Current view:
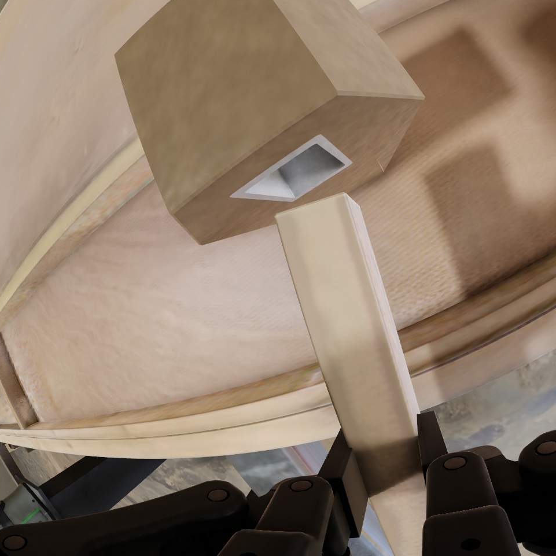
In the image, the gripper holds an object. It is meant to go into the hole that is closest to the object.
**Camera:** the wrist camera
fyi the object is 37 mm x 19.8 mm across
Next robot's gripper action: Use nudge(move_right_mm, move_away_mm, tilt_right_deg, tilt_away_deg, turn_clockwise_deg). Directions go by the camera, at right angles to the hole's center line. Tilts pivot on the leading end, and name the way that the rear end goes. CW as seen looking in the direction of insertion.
nudge(-0.3, -3.4, 14, 1, -4)
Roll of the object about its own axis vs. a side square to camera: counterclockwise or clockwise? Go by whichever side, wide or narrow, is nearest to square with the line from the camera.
counterclockwise
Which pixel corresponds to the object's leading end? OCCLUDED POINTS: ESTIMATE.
(322, 209)
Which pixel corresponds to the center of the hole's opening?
(302, 176)
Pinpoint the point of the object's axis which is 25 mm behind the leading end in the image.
(346, 287)
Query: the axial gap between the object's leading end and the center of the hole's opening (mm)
11.3
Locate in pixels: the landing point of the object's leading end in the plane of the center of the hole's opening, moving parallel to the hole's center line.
(304, 178)
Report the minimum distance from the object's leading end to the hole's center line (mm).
3.5
